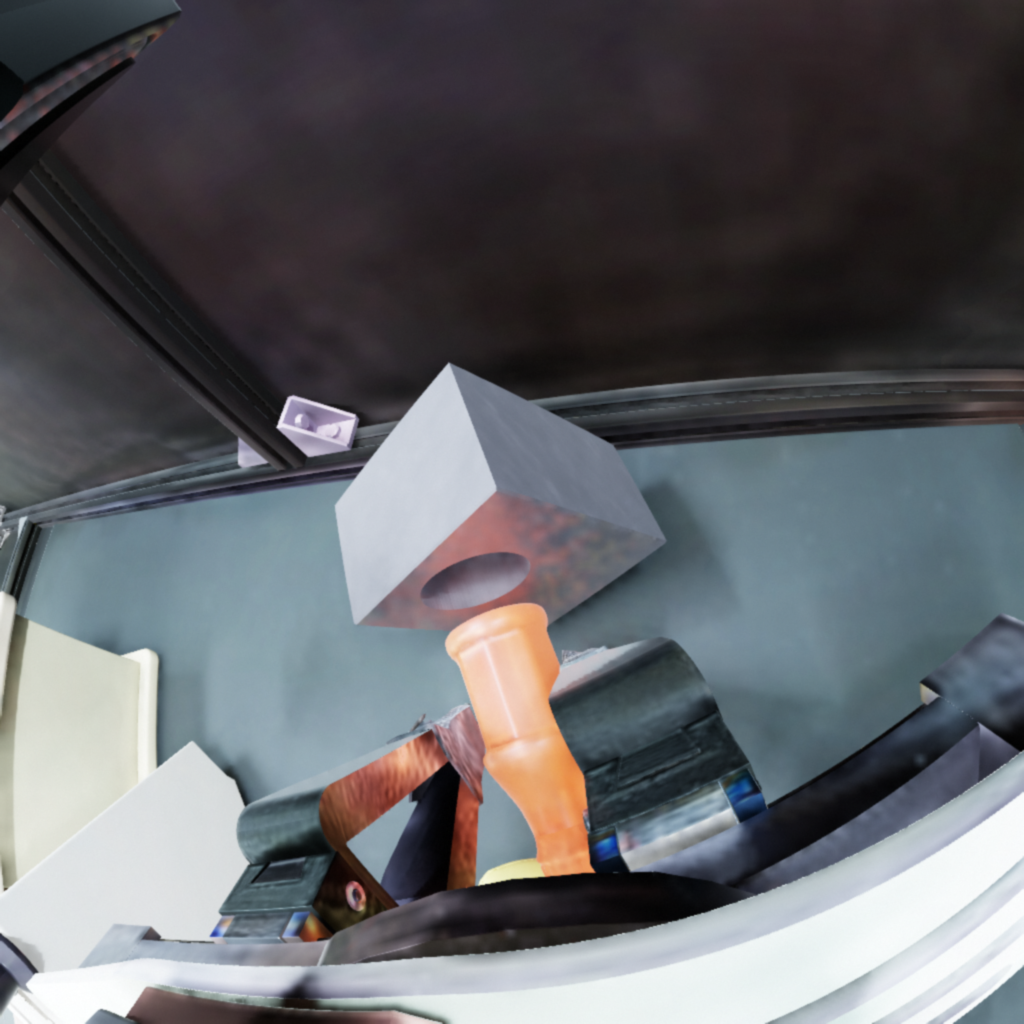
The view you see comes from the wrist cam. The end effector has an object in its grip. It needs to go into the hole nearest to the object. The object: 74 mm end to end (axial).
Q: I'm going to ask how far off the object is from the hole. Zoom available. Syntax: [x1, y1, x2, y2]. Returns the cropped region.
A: [200, 410, 760, 970]
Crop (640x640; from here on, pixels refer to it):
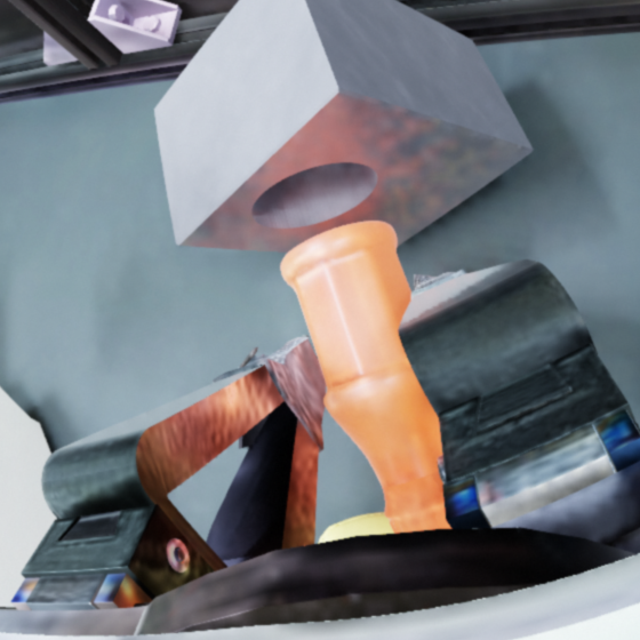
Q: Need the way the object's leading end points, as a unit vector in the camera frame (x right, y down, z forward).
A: [-0.33, -0.82, 0.47]
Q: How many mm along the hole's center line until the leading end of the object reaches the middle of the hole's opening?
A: 9.1 mm
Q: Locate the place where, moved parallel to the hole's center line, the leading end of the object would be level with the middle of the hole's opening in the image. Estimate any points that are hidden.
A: [325, 213]
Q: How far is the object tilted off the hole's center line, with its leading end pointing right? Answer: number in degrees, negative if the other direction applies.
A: -1
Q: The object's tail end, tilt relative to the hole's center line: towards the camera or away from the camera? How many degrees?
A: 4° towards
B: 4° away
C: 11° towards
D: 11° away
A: B
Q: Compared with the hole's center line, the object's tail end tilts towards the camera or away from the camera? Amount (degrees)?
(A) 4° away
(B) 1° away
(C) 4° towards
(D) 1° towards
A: A
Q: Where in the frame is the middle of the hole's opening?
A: [315, 198]
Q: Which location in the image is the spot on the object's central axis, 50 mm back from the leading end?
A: [405, 433]
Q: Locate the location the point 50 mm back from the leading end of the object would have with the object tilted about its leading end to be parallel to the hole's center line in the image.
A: [401, 435]
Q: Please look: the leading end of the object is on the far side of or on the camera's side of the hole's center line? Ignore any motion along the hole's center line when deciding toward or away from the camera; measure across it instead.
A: far side
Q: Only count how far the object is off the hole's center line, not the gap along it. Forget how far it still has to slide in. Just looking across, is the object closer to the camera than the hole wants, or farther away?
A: farther away
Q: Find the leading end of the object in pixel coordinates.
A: [335, 245]
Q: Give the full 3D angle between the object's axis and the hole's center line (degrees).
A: 4°
